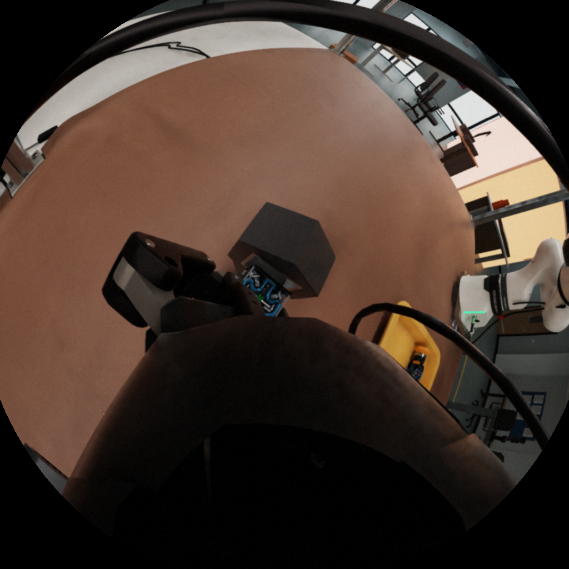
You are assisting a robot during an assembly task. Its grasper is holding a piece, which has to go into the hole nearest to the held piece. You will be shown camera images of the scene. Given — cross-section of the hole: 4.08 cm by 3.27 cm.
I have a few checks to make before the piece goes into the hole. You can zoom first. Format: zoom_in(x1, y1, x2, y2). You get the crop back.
zoom_in(210, 220, 310, 320)
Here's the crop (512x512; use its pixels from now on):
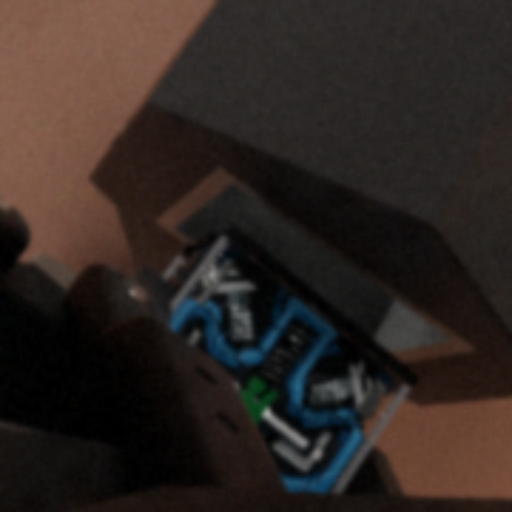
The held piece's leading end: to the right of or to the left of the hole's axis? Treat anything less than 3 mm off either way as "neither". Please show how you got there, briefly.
Leading end at (296, 307), hole at (305, 281)
Gap along the axis ≈ 5.5 mm
Pushed straight in, it lands at (312, 278)
Its miss has a component of 5.4 px to the right
Scale that way ≈ 6.34 px/mm
Offset = 5.4 / 6.34 = 0.9 mm
Final answer: neither
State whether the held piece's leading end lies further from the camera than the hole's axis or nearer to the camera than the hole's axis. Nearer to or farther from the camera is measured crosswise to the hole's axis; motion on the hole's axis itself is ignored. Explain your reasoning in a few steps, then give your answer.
Leading end at (296, 307), hole at (305, 281)
Gap along the axis ≈ 5.5 mm
Pushed straight in, it lands at (312, 278)
Its miss has a component of 6.2 px nearer to the camera
Scale that way ≈ 2.07 px/mm
Offset = 6.2 / 2.07 = 3.0 mm
Final answer: nearer
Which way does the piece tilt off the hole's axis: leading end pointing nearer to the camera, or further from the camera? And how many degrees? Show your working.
If it were straight, the piece would be seen about 73° from end-on
It's seen about 75° from end-on
Its back end leans 75 - 73 = 2° further from the camera, so its leading end points nearer to the camera
Final answer: nearer, 2°
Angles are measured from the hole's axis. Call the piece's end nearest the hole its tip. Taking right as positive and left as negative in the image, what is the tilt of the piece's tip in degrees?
5°
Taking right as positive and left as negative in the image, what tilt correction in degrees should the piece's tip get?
-5°
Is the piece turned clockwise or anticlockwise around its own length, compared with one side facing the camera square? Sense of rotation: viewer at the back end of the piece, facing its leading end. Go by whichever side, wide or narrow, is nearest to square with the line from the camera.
clockwise
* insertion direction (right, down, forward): [0.45, -0.83, 0.32]
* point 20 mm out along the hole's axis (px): (243, 387)
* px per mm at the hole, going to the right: 6.3
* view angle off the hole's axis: 71°
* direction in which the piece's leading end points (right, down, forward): [0.54, -0.79, 0.28]
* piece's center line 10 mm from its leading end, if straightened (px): (264, 361)
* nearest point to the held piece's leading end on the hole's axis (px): (288, 309)
